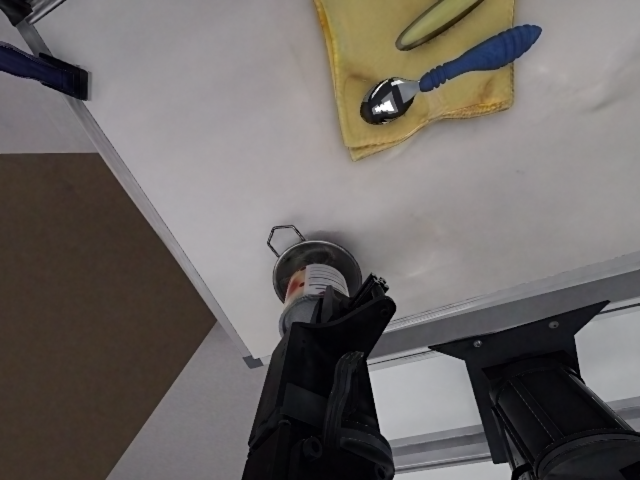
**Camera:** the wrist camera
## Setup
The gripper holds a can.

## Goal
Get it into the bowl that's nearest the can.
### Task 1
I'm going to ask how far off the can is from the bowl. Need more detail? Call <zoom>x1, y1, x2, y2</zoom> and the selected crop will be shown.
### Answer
<zoom>230, 230, 370, 370</zoom>
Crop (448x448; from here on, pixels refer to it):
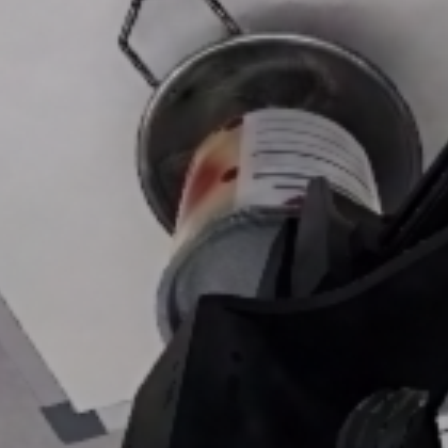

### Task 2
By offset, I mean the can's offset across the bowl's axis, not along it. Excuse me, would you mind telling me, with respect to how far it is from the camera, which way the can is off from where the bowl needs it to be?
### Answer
Too far from the camera

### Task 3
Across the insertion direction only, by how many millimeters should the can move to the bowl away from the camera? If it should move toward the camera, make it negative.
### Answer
-5 mm

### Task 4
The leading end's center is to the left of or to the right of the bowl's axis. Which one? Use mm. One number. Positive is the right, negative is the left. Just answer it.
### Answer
2

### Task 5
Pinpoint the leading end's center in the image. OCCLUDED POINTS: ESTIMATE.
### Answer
(280, 190)

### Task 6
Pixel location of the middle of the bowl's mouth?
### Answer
(278, 167)

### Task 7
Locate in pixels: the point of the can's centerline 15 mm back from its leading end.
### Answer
(280, 218)

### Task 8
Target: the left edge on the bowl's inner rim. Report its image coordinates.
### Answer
(146, 150)

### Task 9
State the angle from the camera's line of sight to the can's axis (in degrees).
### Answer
35°

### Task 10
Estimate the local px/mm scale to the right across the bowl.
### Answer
2.9

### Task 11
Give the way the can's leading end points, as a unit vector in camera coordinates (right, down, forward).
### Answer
[-0.01, -0.38, 0.93]

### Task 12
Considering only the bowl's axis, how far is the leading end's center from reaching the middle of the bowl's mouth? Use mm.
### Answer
6 mm

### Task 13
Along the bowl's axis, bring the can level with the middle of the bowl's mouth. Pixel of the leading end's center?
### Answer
(281, 180)
